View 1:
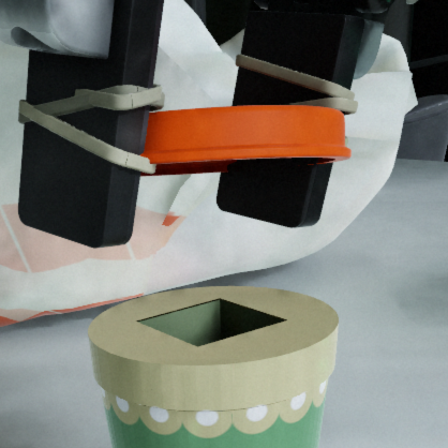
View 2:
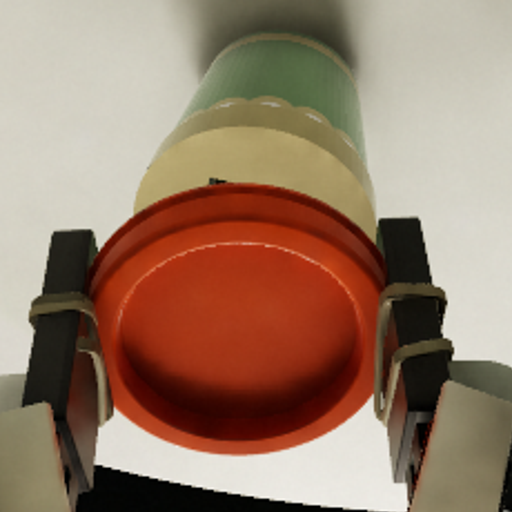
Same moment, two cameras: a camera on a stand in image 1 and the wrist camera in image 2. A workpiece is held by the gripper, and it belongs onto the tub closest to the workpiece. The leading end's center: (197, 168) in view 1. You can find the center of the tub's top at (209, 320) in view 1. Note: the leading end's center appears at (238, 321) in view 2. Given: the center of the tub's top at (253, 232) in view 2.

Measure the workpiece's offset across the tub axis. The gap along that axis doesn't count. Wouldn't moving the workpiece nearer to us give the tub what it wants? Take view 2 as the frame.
No

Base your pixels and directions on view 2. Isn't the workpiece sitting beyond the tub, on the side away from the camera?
No

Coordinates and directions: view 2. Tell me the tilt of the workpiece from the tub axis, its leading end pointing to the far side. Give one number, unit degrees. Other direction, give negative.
7
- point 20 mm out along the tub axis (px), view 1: (206, 214)
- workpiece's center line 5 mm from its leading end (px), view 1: (197, 138)
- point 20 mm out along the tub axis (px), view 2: (238, 303)
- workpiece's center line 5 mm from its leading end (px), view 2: (239, 340)
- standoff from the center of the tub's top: 27.6 mm
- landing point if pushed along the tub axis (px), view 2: (260, 219)
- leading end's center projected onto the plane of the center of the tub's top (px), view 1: (202, 316)

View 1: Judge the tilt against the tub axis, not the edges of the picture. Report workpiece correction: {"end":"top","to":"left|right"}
{"end":"top","to":"left"}

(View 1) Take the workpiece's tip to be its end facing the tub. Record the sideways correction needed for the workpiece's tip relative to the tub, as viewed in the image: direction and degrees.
Right, 2°
